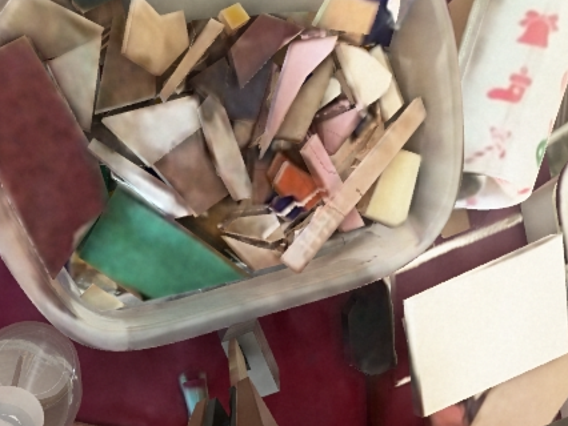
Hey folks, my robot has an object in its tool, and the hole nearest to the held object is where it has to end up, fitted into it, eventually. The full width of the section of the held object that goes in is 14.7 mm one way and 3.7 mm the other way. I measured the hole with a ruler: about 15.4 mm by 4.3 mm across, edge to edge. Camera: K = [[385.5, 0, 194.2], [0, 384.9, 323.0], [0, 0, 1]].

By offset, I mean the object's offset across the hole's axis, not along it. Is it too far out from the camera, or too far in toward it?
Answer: Too far in toward the camera, 5.0 mm.

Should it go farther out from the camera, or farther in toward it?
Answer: Farther out from the camera, 5.0 mm.

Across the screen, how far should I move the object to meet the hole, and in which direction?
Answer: 4.5 mm to the right

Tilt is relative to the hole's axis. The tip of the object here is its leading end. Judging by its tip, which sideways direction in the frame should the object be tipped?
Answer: Right
